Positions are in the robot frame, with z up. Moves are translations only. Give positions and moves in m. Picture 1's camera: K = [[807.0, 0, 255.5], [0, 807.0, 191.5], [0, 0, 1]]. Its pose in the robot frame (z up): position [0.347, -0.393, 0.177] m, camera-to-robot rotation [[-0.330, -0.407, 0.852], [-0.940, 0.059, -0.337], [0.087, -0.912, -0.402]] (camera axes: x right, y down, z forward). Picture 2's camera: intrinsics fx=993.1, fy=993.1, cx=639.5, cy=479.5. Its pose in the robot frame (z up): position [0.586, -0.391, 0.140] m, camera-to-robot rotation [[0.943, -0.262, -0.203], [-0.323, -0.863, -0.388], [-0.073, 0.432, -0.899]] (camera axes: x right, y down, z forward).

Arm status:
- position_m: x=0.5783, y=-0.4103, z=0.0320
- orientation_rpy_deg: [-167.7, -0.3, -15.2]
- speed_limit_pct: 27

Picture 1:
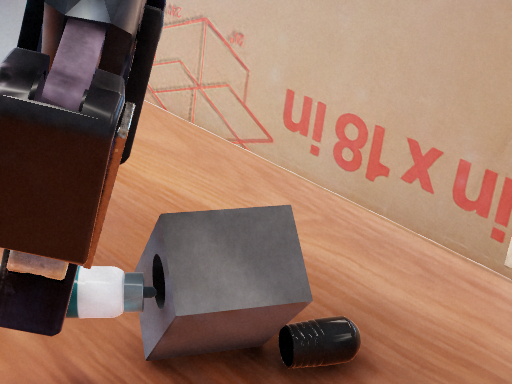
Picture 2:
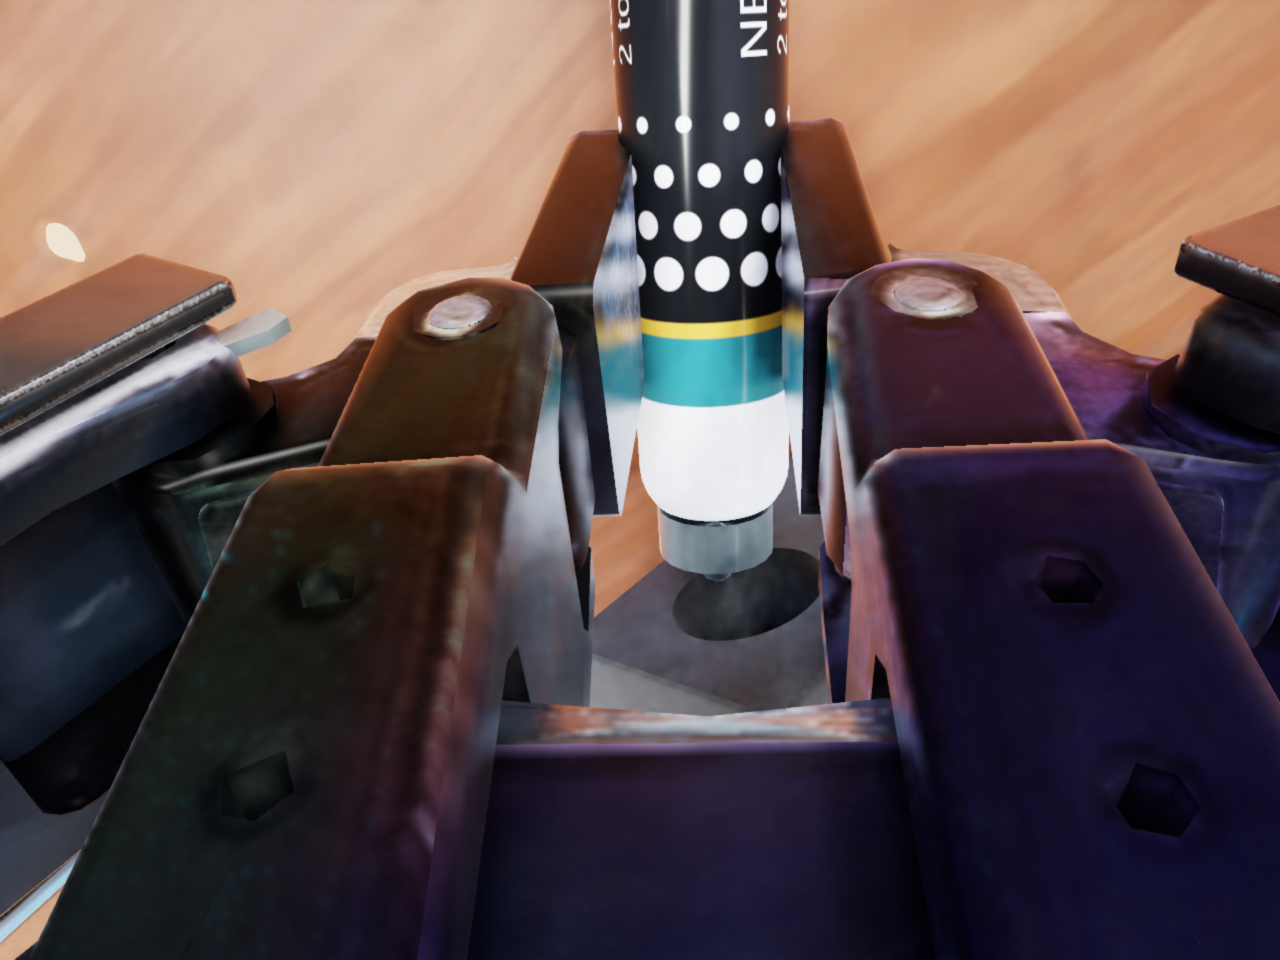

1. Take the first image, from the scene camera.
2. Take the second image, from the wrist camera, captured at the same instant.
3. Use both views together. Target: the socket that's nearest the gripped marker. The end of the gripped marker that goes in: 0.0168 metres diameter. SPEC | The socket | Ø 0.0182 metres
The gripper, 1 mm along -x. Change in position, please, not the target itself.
x=-0.0010, y=0.0000, z=0.0000
